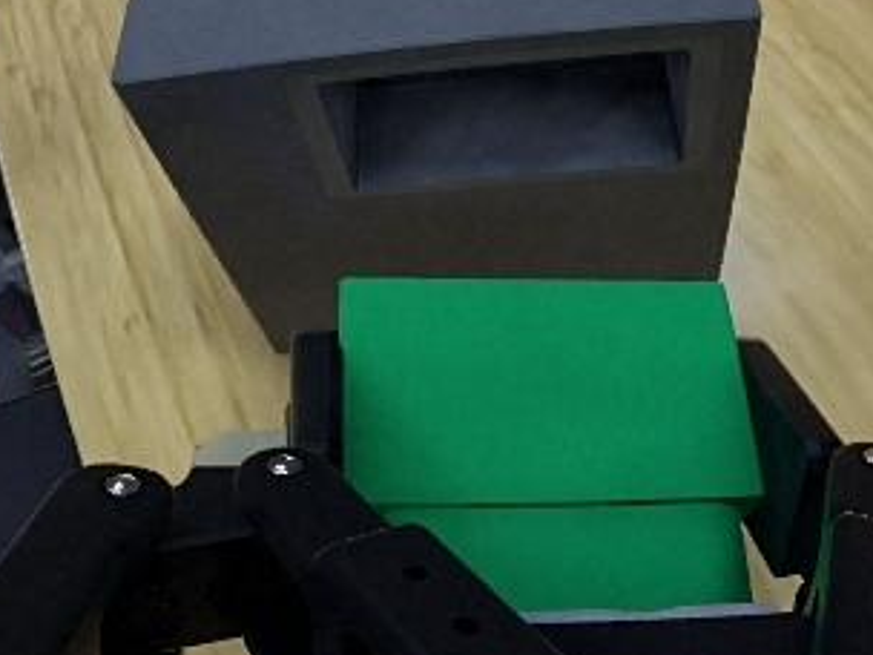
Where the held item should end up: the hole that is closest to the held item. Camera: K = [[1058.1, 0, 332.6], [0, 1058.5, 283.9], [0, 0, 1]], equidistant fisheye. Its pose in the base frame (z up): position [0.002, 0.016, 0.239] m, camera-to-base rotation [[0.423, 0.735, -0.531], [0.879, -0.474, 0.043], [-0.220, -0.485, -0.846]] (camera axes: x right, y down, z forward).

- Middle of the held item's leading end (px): [524, 330]
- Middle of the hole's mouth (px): [510, 123]
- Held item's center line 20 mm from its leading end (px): [534, 437]
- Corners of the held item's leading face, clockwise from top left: [339, 276], [726, 281], [674, 375], [337, 374]
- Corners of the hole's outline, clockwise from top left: [314, 84], [691, 48], [682, 162], [353, 190]
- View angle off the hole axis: 52°
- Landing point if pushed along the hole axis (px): [513, 154]

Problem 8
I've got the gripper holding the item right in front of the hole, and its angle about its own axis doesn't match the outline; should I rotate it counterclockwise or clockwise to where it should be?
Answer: Rotate it 13° counterclockwise.

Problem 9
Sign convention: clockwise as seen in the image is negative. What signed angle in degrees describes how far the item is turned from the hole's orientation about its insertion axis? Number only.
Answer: -13

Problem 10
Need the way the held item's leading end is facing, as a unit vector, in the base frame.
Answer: [-0.90, 0.43, -0.07]

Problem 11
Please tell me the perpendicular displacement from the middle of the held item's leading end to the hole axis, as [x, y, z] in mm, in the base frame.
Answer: [0.0, 0.1, 9.3]

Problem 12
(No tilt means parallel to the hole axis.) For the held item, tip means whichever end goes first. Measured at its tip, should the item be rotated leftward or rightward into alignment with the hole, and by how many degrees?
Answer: Rightward, 3°

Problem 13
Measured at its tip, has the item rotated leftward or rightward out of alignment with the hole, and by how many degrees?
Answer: Leftward, 3°

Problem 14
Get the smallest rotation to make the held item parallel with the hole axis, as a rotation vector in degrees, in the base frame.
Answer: [2, 4, -3]

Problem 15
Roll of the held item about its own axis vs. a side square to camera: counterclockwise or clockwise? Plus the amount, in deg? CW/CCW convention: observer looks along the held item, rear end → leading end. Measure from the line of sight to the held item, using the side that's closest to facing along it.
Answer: 12° clockwise

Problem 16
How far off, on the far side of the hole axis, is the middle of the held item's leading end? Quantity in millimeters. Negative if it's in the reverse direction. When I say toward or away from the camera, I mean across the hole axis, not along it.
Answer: 9

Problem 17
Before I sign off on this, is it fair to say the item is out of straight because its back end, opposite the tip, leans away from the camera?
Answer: No

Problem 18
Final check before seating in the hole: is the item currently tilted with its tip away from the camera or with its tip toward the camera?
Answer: It is tilted with its tip 4° away from the camera.
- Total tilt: 5°
